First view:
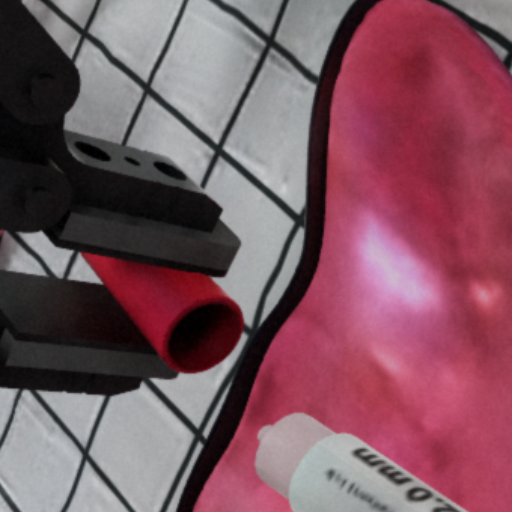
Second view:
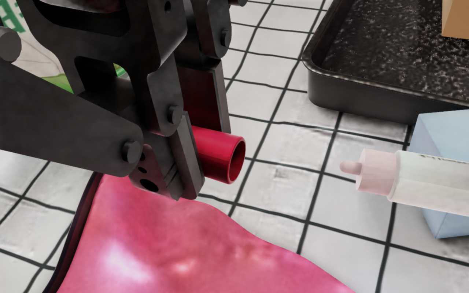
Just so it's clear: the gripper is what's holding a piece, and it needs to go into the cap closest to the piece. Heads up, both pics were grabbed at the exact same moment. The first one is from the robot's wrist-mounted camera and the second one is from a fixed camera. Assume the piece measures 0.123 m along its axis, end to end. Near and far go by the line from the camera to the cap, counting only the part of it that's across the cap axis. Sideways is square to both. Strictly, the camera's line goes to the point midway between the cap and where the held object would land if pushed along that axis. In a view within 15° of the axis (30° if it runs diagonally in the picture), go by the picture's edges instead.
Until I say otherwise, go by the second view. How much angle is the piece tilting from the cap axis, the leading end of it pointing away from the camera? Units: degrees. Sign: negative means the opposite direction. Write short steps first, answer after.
Leading end at [339, 165]
30 mm back along its center line: [445, 185]
If it were straight, that would be at [448, 193]
The difference has a component of 3.0 px away from the camera
At about 0.61 px/mm, that's 3.0 / 0.61 = 4.9 mm
Its back end leans asin(4.9 / 30) = 9° that way, so its leading end points toward the camera
=> -9

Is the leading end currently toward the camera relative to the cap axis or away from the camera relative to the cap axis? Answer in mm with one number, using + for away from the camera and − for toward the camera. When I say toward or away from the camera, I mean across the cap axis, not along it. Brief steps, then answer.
The second view: leading end at [339, 165], cap at [237, 161]
The first view: leading end at [262, 431], cap at [204, 336]
Let g be the gap along the axis, d the offset away from the second view's camera, and s the offset downward in the second view
s ≈ -6.9 mm
In the second view it looks 29.3 mm out along the axis: 0.96 g + 0.29 d + 0.01 s = 29.3
In the first view it looks -3.1 mm across the axis (right is positive): 0.93 d - 0.38 s = -3.1
Solving: g = 32.5 mm, d = -6.2 mm
=> -6.2

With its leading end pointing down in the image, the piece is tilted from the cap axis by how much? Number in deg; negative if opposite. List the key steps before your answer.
Leading end at [339, 165]
30 mm back along its center line: [445, 185]
If it were straight, that would be at [448, 193]
The difference has a component of 8.2 px up in the image
At about 3.59 px/mm, that's 8.2 / 3.59 = 2.3 mm
Its back end leans asin(2.3 / 30) = 4° that way, so its leading end points down in the image
=> 4
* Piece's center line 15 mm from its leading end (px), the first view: [324, 474]
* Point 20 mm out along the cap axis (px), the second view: [295, 177]
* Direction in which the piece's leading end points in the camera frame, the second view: [-0.97, -0.18, 0.15]
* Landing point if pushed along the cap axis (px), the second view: [237, 138]
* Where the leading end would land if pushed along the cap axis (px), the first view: [165, 321]
